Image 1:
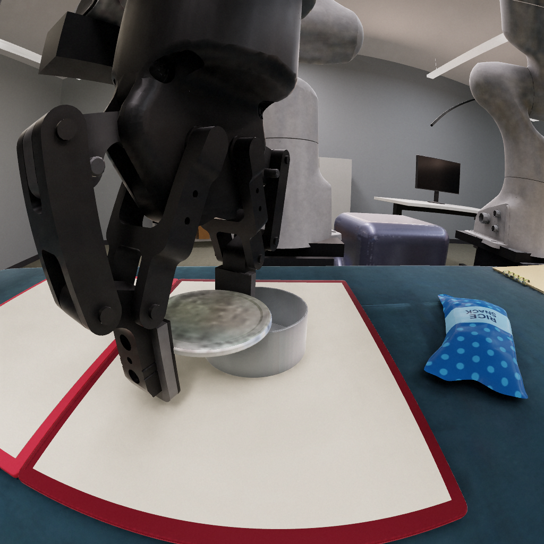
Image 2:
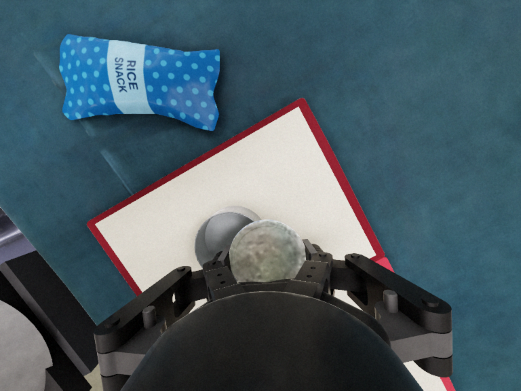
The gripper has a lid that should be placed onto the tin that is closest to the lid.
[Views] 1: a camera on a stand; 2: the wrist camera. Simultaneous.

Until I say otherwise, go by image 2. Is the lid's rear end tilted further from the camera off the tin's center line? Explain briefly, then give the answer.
If it were straight, the lid would be seen about 25° from end-on
It's seen about 23° from end-on
Its rear end leans 25 - 23 = 2° nearer to the camera, so its leading end points further from the camera
Final answer: No
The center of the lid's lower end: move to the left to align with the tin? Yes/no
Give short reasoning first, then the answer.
Leading end at (267, 256), tin at (230, 247)
Gap along the axis ≈ 2.7 mm
Pushed straight on, it lands at (267, 255)
Its miss has a component of 37.5 px to the right
Scale that way ≈ 1.29 px/mm
Offset = 37.5 / 1.29 = 29.1 mm
Final answer: Yes
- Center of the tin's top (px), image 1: (253, 306)
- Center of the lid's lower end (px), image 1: (207, 320)
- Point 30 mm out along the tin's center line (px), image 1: (252, 250)
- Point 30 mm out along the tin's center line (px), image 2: (223, 266)
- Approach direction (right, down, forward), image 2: [0.01, -0.14, 0.99]
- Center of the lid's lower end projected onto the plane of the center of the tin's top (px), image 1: (208, 325)
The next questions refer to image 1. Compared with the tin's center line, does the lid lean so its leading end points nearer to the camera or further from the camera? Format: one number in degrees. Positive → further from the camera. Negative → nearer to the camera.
1
